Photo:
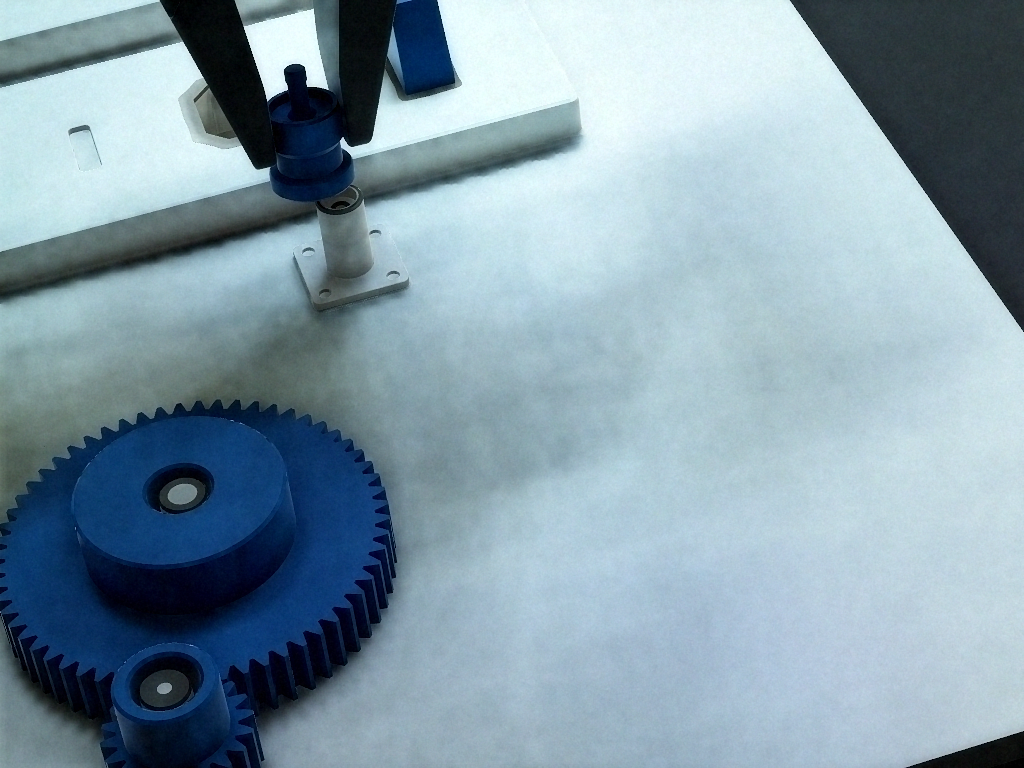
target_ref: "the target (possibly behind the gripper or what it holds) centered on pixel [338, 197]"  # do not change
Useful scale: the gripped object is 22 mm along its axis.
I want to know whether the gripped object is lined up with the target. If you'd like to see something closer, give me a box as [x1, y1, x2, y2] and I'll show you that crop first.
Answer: [220, 0, 460, 240]
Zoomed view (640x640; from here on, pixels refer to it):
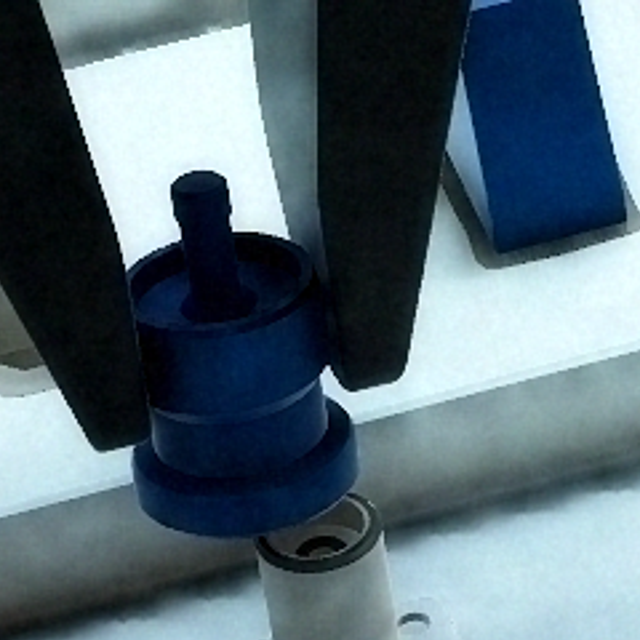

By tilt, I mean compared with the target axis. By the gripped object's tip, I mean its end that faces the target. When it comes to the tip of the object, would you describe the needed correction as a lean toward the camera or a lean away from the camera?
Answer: Away

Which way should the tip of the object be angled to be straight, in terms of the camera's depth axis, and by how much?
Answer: Away from the camera, 7°

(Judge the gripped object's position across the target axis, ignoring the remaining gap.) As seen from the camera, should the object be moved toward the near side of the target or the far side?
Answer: near

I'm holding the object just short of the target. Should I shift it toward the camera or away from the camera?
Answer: I should shift it toward the camera.

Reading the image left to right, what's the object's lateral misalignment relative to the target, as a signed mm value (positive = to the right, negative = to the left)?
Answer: -4 mm

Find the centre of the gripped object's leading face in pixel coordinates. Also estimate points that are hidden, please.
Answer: [249, 483]

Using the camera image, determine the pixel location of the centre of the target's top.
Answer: [316, 526]

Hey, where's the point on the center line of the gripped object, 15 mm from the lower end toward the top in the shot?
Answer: [215, 282]

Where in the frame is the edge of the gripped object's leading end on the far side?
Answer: [239, 427]

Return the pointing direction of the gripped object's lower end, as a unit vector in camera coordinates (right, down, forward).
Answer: [0.11, 0.81, 0.57]

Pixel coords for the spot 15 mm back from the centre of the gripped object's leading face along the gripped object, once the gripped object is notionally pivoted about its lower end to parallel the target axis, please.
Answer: [216, 298]

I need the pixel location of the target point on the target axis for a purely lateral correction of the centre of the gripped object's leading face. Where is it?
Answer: [311, 498]

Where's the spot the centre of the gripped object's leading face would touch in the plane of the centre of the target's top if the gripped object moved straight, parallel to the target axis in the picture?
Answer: [254, 510]
